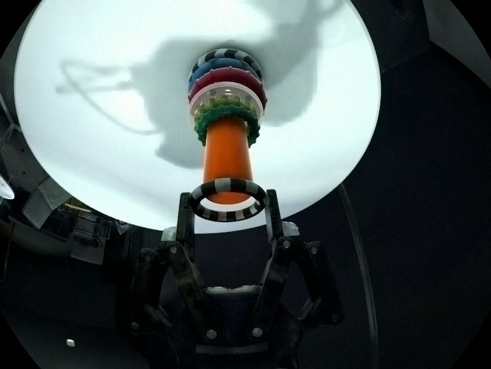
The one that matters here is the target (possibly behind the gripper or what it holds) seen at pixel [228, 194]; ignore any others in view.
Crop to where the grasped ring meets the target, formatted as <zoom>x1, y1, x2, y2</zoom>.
<zoom>180, 140, 280, 240</zoom>
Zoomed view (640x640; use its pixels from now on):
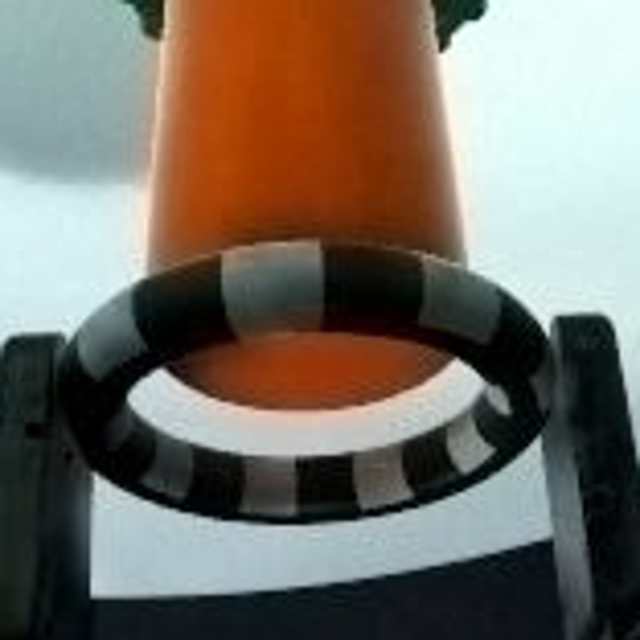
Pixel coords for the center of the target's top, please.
(309, 348)
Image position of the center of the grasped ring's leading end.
(304, 369)
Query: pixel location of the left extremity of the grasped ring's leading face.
(70, 378)
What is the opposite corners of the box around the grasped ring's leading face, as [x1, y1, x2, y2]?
[67, 230, 540, 468]
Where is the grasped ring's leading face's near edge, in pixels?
(298, 230)
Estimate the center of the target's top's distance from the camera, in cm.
14.6 cm
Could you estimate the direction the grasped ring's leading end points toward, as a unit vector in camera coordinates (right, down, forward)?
[-0.09, -0.84, 0.54]
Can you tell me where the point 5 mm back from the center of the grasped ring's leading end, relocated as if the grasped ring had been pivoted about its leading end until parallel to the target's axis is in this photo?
(306, 405)
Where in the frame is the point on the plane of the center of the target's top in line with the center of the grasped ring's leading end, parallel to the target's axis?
(304, 360)
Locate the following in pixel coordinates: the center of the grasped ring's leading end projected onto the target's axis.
(309, 357)
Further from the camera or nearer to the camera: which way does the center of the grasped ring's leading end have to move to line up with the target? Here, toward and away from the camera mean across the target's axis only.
nearer
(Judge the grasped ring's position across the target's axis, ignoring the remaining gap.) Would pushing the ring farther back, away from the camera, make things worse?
Yes
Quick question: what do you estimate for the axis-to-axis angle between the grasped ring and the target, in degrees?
1°
